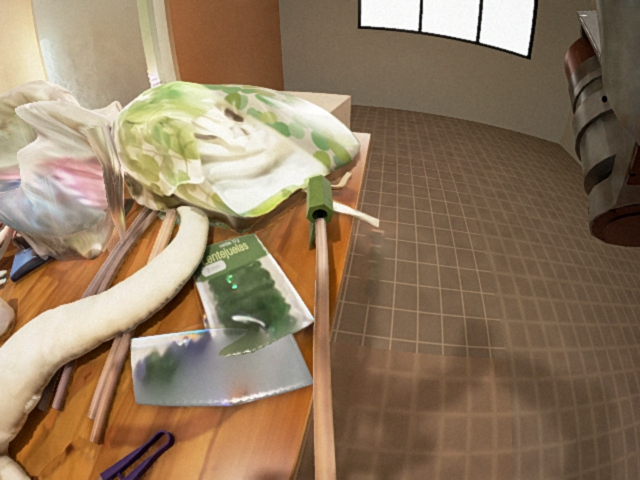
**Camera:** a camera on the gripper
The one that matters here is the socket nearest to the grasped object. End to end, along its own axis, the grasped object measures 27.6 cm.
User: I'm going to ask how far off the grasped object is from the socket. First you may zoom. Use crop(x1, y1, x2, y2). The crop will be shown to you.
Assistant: crop(270, 180, 370, 280)
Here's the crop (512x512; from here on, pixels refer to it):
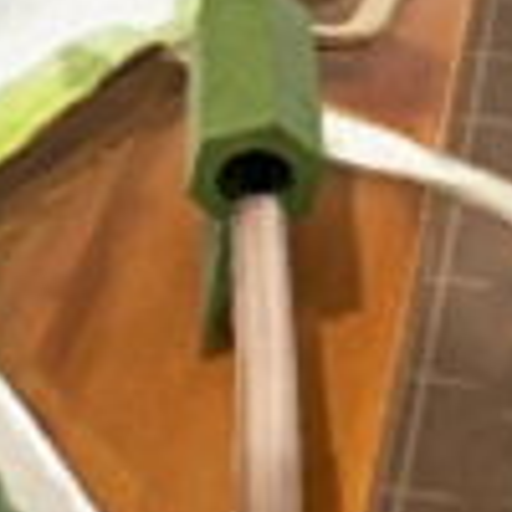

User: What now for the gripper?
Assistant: Tilt the grasped object's back end 6 degrees away from the viewer, pivoting on its leading end. Shift the grasped object 3 mm toward the viewer. Then push it straight in.

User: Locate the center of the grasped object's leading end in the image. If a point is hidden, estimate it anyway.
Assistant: (258, 214)

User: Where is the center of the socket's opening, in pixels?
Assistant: (255, 180)

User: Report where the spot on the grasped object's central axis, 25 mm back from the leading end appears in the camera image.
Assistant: (260, 298)

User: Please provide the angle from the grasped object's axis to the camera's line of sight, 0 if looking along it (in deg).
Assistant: 33

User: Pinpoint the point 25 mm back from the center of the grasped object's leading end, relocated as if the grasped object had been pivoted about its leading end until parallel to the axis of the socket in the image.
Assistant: (262, 311)

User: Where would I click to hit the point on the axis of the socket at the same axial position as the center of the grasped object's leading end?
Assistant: (256, 202)

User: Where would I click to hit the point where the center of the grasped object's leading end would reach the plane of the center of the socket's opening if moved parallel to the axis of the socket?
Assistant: (257, 193)
